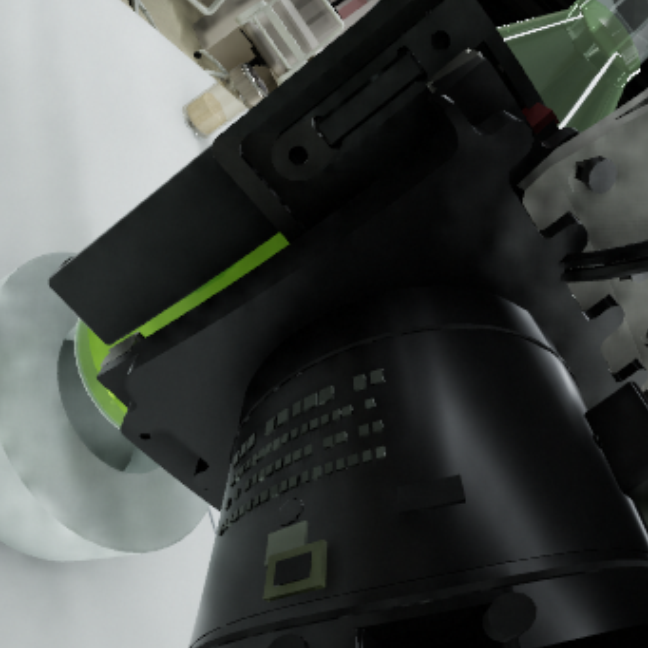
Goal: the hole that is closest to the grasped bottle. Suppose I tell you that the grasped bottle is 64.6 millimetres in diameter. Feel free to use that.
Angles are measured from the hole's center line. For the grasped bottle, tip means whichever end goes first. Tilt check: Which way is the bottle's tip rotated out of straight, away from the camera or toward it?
The tip is rotated 2° away from the camera.

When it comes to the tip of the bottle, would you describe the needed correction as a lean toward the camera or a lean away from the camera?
Toward

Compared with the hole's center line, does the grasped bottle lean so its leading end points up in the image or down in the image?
Down

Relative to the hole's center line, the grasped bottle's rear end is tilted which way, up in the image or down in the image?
Up
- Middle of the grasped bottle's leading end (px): (135, 370)
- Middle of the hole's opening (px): (122, 394)
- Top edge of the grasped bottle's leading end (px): (101, 301)
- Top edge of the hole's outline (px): (89, 319)
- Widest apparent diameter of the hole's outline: 164 px
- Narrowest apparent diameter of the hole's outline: 106 px
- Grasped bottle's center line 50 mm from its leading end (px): (237, 312)
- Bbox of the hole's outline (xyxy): [57, 318, 177, 473]
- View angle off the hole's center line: 51 deg
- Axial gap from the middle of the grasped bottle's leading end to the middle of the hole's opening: 11.4 mm
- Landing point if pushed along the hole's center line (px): (114, 379)
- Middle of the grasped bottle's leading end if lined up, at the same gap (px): (144, 385)
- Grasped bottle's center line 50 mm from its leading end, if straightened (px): (244, 318)
